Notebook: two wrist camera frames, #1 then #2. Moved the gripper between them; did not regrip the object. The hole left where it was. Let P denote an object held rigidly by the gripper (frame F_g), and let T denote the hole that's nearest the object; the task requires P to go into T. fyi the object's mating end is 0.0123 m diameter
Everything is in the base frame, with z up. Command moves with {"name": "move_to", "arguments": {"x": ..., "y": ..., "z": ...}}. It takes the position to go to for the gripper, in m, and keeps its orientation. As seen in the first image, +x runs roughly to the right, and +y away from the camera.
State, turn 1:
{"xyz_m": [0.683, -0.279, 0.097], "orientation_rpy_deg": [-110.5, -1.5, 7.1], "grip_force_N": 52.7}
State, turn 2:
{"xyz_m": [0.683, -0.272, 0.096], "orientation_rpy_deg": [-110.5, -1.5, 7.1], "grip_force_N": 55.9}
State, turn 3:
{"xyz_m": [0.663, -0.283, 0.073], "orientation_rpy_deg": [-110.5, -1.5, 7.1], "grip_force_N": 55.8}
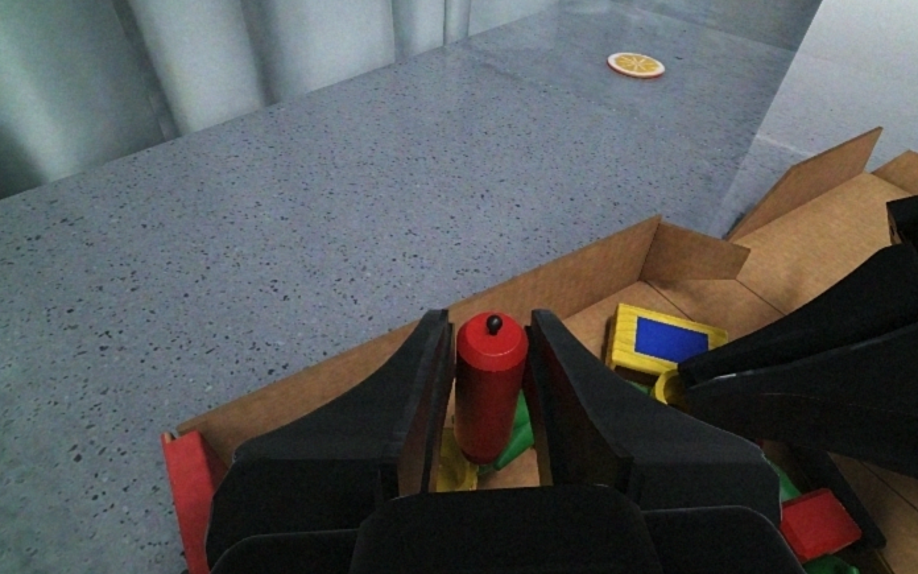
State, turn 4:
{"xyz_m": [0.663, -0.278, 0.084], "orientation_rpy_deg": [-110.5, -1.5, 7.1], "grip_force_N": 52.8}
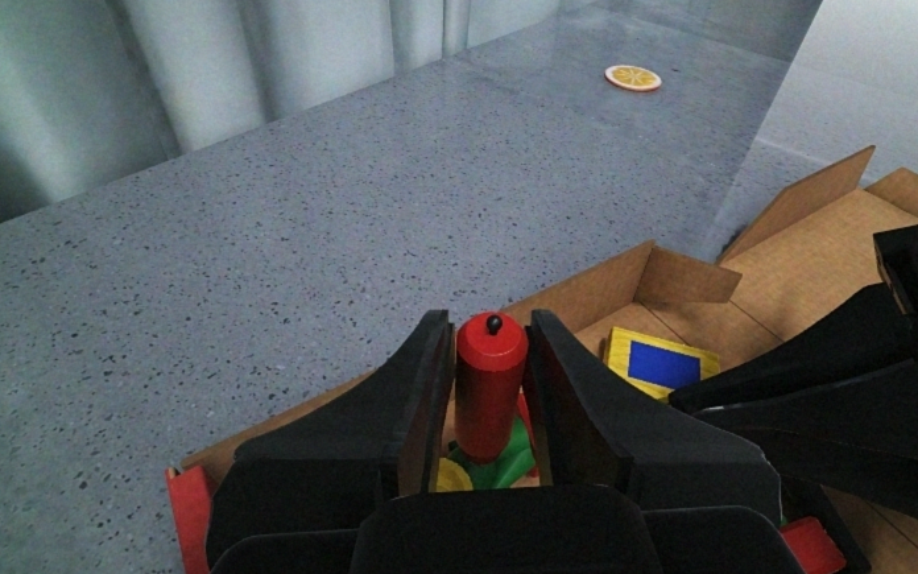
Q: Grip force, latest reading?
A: 52.8 N

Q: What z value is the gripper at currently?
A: 0.084

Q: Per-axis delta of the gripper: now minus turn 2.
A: [-0.020, -0.006, -0.012]
